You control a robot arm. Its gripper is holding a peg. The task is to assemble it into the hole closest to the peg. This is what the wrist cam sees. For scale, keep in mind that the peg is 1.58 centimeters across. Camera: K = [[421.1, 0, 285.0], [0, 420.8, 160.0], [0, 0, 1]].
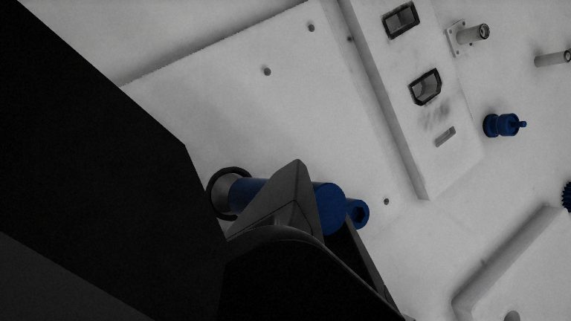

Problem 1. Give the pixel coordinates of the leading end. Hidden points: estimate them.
(244, 197)
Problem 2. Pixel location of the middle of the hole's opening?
(231, 194)
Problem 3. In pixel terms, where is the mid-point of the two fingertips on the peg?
(303, 185)
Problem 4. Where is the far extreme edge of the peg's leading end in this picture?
(261, 201)
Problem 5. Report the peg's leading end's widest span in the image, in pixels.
40 px
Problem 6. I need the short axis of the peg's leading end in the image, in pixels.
34 px
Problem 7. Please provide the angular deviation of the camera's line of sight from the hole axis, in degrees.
22°
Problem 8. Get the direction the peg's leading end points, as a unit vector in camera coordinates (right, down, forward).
[-0.59, 0.00, 0.81]
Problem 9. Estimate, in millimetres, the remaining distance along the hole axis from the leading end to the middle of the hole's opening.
4.9 mm
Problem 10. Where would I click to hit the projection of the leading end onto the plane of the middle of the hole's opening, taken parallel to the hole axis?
(240, 196)
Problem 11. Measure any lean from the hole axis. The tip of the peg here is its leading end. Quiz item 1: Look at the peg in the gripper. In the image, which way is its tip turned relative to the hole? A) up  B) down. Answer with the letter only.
B
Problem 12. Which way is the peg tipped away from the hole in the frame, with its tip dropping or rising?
dropping
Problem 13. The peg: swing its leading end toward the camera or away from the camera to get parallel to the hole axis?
Away
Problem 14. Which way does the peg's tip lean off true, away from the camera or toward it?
Toward
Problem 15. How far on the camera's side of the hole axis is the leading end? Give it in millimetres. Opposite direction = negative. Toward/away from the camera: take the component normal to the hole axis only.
-3.8
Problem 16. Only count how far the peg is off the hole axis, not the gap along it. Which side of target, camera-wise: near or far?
Far.
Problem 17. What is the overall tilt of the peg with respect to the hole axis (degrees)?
8°
